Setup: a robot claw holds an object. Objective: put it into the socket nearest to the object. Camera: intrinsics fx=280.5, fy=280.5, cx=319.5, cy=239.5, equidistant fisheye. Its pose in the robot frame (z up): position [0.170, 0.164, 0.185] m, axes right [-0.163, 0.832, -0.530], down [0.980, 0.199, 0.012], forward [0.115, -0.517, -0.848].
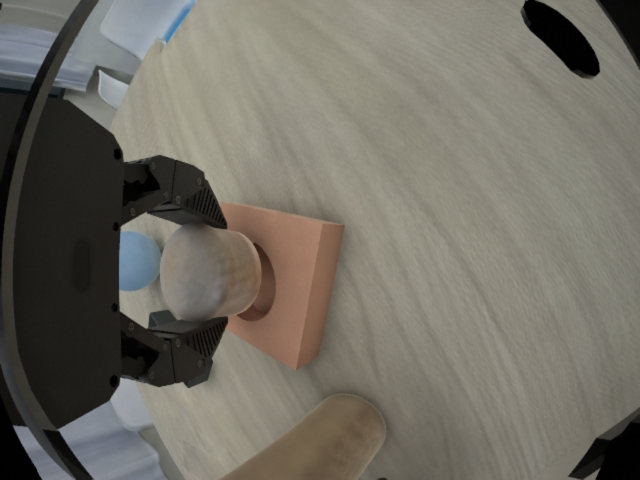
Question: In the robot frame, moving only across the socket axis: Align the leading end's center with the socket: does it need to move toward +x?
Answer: Yes

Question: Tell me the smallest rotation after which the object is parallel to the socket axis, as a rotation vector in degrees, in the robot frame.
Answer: [7, 8, 0]

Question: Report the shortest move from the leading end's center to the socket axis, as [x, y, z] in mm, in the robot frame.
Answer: [7.7, 2.0, 0.0]

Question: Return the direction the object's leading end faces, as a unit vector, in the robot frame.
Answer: [0.14, -0.12, -0.98]

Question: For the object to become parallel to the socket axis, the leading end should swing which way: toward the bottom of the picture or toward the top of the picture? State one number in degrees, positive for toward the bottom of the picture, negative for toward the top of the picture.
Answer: -5

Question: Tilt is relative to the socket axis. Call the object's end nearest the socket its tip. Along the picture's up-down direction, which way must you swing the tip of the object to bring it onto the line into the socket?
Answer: Upward

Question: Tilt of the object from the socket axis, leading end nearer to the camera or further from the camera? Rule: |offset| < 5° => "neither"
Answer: Further

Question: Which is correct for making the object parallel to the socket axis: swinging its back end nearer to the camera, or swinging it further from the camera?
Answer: Further
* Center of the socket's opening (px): (244, 280)
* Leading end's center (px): (228, 273)
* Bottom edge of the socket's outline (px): (251, 321)
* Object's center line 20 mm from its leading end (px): (209, 272)
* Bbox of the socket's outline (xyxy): [219, 239, 275, 321]
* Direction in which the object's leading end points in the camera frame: [0.40, 0.10, 0.91]
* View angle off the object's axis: 42°
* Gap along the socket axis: 16 mm
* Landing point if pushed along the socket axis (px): (244, 271)
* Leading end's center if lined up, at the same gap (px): (229, 283)
